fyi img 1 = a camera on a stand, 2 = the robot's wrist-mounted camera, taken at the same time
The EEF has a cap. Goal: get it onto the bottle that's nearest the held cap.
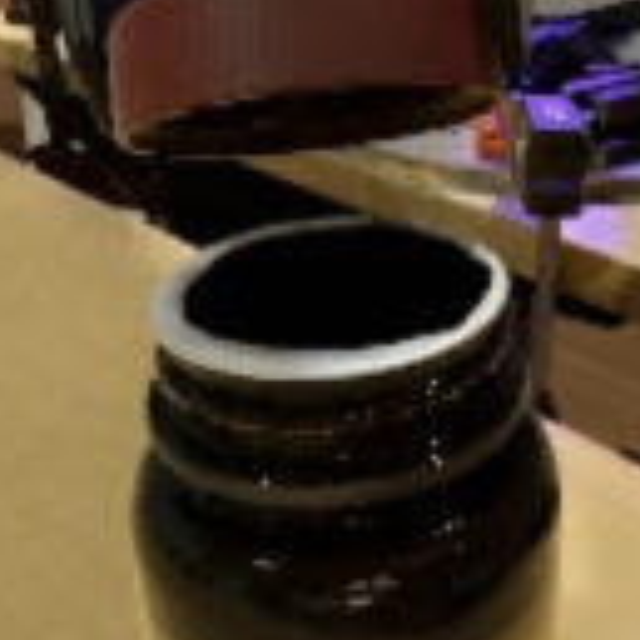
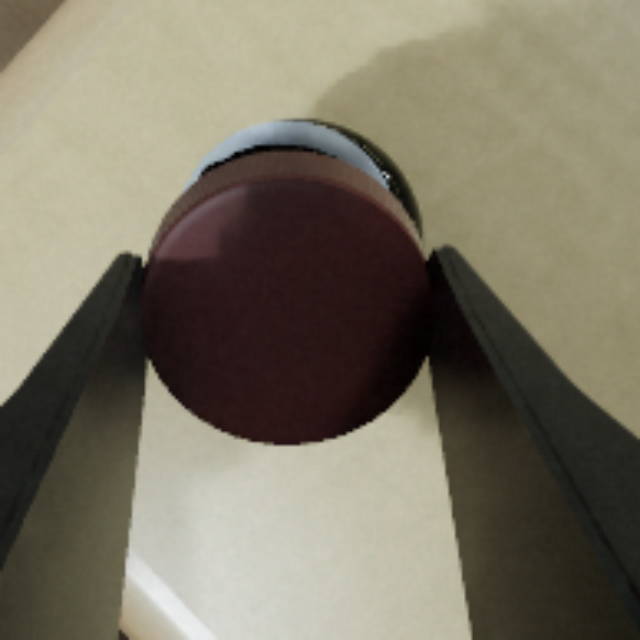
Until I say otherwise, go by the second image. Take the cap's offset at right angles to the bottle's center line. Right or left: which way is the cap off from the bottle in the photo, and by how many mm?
Right, 2 mm
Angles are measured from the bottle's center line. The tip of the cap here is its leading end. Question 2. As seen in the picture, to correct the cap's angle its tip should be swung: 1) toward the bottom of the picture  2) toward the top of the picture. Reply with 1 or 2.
1
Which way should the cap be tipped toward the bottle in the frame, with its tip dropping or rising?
dropping
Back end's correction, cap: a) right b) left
b
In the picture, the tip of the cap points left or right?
left
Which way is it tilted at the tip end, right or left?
left
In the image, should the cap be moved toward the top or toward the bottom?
Top
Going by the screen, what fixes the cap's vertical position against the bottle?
Bring it higher
